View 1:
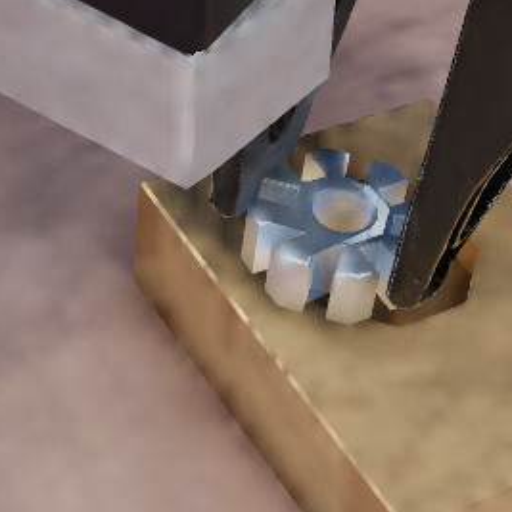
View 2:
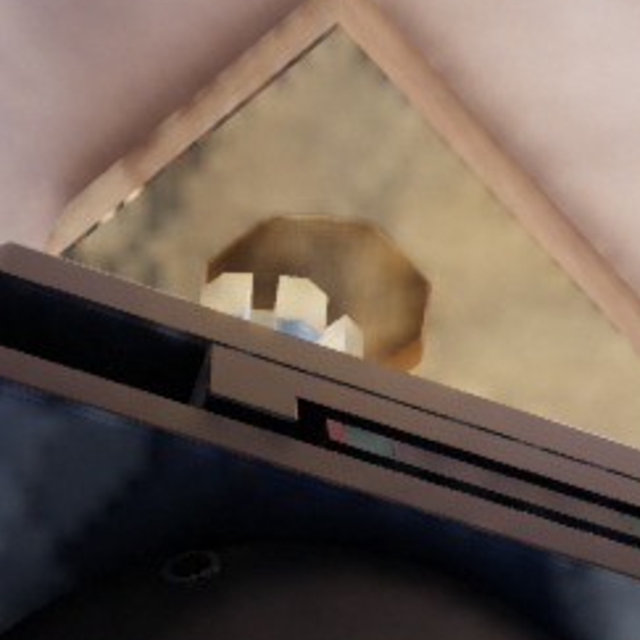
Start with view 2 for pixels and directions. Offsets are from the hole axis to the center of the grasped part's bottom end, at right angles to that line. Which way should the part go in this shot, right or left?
It should go right.
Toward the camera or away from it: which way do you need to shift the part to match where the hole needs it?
Toward
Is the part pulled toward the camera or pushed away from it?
pushed
